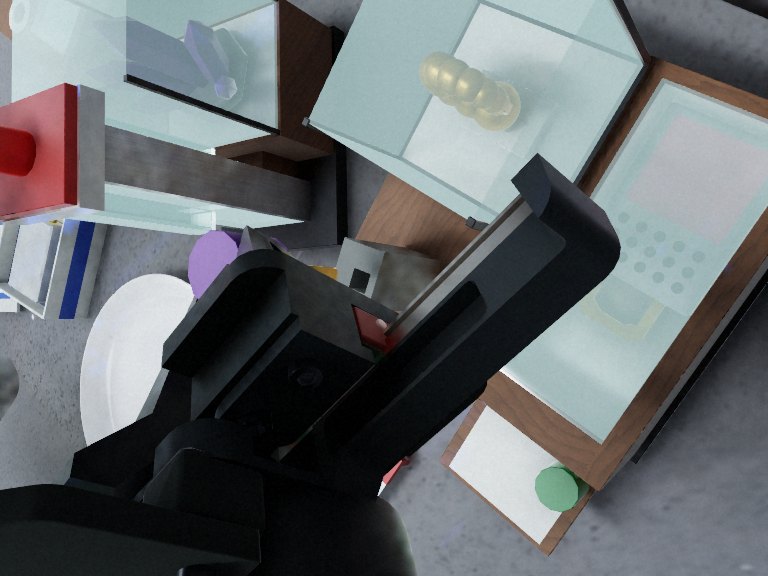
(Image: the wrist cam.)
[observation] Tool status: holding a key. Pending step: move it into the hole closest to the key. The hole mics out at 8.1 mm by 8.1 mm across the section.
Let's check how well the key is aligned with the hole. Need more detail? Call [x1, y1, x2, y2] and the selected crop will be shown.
[300, 220, 400, 320]
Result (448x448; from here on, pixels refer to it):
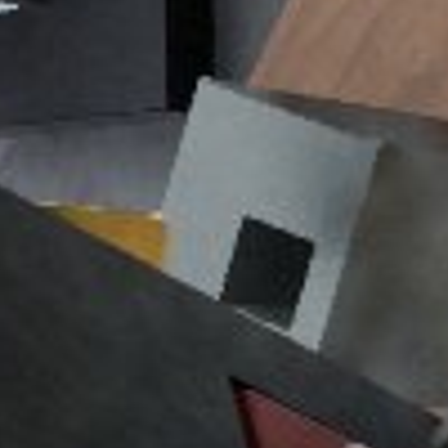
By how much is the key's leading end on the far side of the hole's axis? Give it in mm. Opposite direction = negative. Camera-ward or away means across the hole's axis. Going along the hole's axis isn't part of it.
0
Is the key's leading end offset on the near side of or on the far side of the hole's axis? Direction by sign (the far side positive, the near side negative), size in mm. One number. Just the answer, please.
0
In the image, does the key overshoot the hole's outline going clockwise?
No.
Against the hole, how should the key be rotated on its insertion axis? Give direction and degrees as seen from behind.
Clockwise 13°
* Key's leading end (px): (147, 255)
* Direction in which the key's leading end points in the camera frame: [0.53, 0.03, 0.85]
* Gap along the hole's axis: 17 mm
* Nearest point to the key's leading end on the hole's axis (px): (149, 264)
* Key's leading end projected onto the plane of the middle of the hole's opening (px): (265, 264)
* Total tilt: 0 degrees
